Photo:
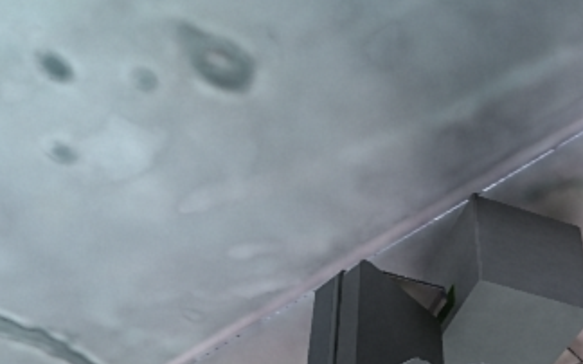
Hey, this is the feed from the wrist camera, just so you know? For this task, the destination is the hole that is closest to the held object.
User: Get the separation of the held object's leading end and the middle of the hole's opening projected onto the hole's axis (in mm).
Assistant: 3 mm
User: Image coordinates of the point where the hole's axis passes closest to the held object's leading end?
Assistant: (431, 306)
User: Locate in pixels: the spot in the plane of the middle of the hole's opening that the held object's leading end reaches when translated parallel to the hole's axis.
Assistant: (449, 310)
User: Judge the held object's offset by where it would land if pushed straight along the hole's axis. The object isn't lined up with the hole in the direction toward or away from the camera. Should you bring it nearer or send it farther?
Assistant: Farther
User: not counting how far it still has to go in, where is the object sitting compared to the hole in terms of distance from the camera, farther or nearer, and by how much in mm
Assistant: nearer, 4 mm
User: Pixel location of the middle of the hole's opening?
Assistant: (443, 309)
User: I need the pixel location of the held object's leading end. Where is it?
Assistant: (437, 306)
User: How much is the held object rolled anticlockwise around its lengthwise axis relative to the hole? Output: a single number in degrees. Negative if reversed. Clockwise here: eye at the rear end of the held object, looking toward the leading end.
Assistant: +3
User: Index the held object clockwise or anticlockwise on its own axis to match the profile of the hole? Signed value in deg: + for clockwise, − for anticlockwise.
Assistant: +3
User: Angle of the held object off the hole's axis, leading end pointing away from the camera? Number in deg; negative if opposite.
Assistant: +5
